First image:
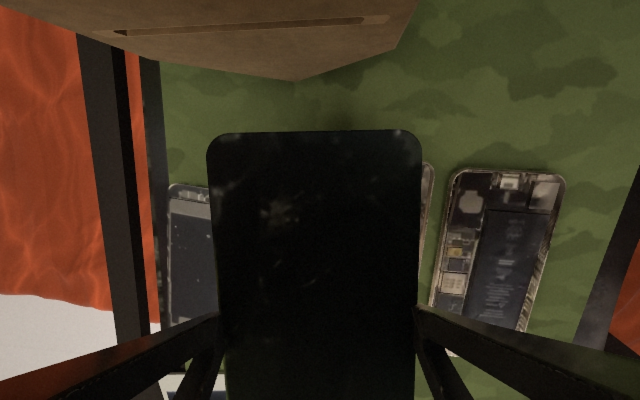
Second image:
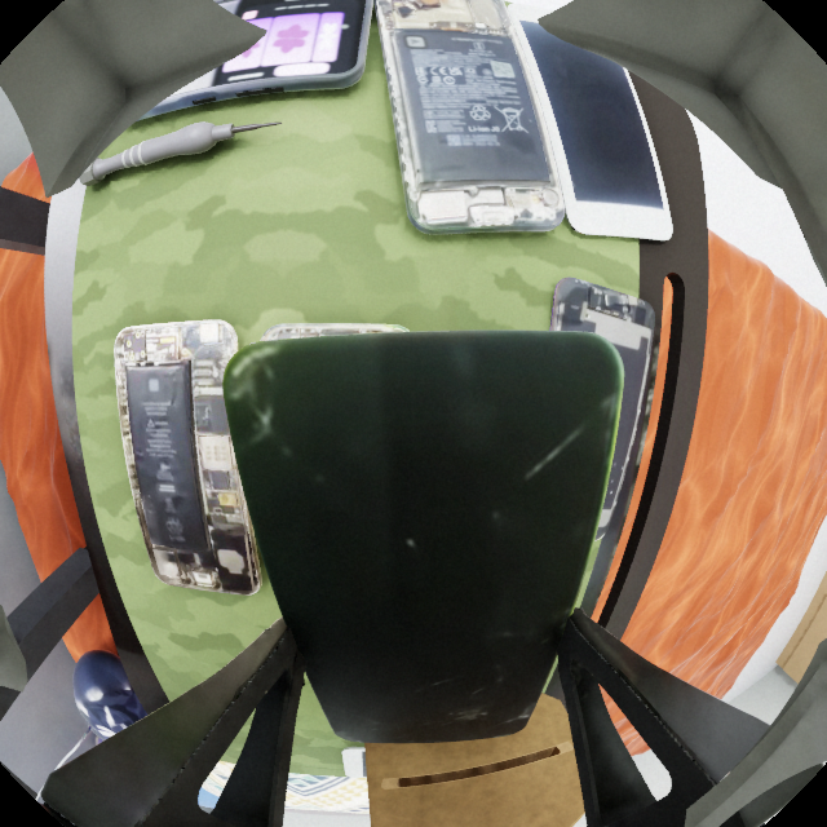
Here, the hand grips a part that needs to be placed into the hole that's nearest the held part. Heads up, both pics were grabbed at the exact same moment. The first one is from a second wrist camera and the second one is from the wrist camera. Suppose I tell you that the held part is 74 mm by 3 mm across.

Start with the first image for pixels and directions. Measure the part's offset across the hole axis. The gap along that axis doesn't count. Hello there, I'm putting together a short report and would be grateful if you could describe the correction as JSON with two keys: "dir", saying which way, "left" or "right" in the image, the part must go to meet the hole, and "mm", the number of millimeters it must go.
{"dir": "left", "mm": 23.5}
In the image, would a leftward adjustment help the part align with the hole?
Yes
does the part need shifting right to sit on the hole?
no
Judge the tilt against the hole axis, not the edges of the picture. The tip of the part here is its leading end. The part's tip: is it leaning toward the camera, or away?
away
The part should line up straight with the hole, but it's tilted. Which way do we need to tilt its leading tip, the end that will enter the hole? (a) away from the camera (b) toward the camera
b
